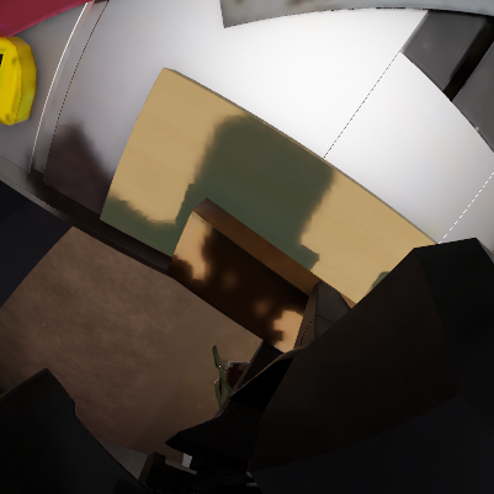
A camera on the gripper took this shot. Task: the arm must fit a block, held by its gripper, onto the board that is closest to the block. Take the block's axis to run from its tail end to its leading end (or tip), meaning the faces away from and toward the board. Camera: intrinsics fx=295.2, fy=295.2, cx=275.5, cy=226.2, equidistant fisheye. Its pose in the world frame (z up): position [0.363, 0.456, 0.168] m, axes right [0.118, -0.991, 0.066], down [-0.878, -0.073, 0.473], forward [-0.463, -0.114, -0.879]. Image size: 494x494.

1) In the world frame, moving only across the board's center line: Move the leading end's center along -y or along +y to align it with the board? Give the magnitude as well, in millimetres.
-y, 26.7 mm

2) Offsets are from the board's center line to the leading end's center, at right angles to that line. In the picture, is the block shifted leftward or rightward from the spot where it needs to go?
It's shifted leftward.

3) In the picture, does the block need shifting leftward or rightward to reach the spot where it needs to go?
It needs shifting rightward.

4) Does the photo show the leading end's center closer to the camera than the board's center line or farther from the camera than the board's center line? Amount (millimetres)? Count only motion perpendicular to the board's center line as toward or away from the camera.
closer, 7.9 mm

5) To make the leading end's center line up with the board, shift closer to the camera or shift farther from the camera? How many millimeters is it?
farther, 7.9 mm

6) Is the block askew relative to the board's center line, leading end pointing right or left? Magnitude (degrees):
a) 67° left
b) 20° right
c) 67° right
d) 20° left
b

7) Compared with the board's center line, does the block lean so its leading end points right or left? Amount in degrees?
right, 20°

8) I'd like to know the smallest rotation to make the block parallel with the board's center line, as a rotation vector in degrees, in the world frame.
[20, 0, 0]

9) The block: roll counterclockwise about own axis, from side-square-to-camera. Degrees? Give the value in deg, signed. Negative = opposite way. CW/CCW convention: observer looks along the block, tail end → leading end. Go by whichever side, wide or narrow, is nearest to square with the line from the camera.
-7

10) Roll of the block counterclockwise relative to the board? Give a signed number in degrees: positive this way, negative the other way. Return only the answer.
2

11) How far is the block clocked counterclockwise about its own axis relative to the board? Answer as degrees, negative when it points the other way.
2

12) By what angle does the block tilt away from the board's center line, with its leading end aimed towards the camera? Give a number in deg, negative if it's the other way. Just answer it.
-6

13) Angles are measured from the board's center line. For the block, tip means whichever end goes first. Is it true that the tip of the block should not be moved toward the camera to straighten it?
No

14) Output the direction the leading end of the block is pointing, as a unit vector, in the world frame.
[0.01, -0.35, -0.94]
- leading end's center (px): (265, 278)
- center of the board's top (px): (306, 247)
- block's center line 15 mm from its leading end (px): (255, 296)
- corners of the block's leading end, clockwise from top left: (207, 195), (363, 302), (314, 343), (180, 254)
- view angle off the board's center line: 34°
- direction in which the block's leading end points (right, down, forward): [0.28, -0.42, 0.86]
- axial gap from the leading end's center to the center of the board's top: 33.7 mm
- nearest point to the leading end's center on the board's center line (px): (316, 281)
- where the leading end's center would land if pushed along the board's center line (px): (263, 244)
